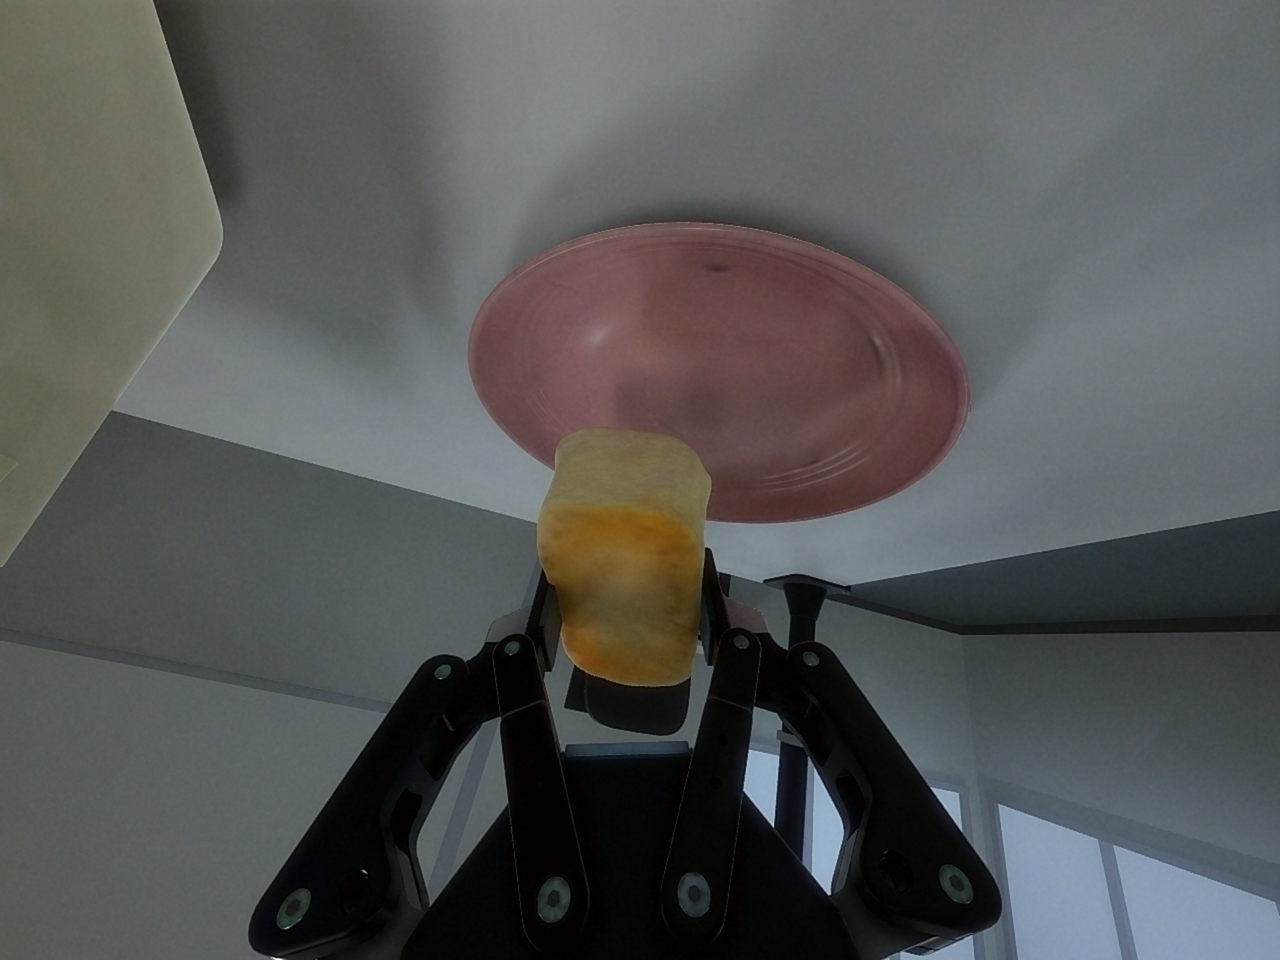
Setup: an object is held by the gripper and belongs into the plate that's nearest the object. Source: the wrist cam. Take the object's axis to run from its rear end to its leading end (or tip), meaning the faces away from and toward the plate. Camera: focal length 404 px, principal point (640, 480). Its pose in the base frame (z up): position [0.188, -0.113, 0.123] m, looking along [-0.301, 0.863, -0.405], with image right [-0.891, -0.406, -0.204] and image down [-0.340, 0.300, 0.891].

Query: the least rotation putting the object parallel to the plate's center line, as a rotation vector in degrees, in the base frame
[-24, -12, 0]
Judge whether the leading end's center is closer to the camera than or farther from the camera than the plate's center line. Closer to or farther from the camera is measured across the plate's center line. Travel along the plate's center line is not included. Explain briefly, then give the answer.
Leading end at (635, 534), plate at (689, 443)
Gap along the axis ≈ 45.1 mm
Pushed straight in, it lands at (655, 446)
Its miss has a component of 9.5 px farther from the camera
Scale that way ≈ 1.06 px/mm
Offset = 9.5 / 1.06 = 9.0 mm
Final answer: farther
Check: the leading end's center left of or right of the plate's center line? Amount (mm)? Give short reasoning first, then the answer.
Leading end at (635, 534), plate at (689, 443)
Gap along the axis ≈ 45.1 mm
Pushed straight in, it lands at (655, 446)
Its miss has a component of 33.0 px left
Scale that way ≈ 2.14 px/mm
Offset = 33.0 / 2.14 = 15.4 mm
Final answer: left, 15.4 mm
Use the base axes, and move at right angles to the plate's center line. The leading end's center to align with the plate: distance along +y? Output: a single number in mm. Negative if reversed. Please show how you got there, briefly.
Move right ≈ 15.4 mm, along [-0.92, -0.39, 0.00]
Move farther from the camera ≈ -8.9 mm, along [-0.39, 0.92, 0.00]
y: 15.4 × -0.39 + -8.9 × 0.92 = -14.2 mm
Final answer: -14.2
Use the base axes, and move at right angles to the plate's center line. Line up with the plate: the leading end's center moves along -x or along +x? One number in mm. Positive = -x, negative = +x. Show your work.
Move right ≈ 15.4 mm, along [-0.92, -0.39, 0.00]
Move farther from the camera ≈ -8.9 mm, along [-0.39, 0.92, 0.00]
x: 15.4 × -0.92 + -8.9 × -0.39 = -10.7 mm
Final answer: 10.7
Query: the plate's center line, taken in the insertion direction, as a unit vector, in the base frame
[0.00, 0.00, -1.00]
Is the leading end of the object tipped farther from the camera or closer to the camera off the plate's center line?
farther
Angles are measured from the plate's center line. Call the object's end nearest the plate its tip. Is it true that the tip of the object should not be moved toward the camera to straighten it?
No
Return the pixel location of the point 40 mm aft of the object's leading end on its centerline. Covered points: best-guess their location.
(612, 613)
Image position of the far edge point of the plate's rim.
(669, 513)
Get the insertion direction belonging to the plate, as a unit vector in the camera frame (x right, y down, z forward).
[0.20, -0.89, 0.41]
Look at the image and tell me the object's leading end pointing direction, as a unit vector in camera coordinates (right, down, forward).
[0.20, -0.60, 0.78]
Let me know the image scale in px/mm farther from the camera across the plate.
1.1
